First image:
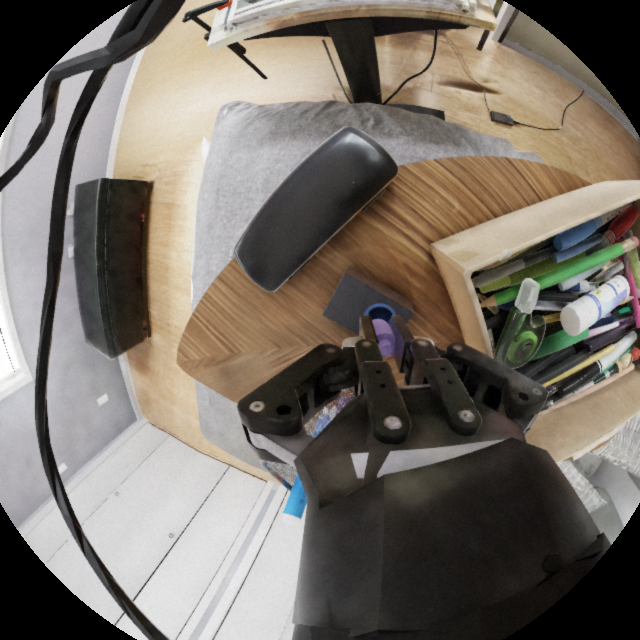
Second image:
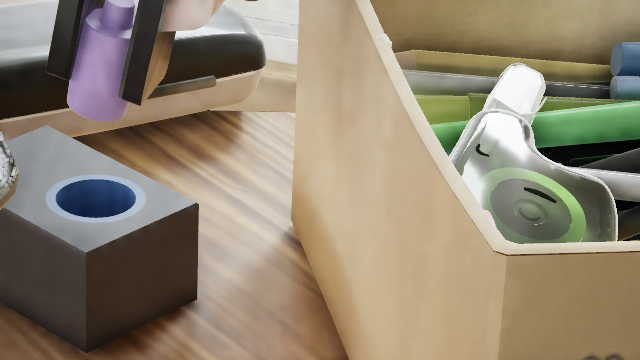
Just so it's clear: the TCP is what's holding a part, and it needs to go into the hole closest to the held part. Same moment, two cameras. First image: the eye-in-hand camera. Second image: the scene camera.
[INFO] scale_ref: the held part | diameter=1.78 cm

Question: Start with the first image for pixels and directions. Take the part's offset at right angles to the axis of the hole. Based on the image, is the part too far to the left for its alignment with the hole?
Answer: Yes
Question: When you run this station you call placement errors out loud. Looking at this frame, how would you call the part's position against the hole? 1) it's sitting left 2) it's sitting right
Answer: 1
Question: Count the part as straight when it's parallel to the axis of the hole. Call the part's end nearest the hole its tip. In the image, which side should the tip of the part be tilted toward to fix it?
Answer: Right
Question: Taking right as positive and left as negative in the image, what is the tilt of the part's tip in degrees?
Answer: -12°
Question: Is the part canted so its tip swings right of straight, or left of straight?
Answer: Left
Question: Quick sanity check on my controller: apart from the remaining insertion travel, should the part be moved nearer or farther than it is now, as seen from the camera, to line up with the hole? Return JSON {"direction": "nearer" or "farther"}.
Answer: {"direction": "farther"}
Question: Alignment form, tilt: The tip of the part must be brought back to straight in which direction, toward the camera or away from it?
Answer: The tip must be brought back 2° toward the camera.
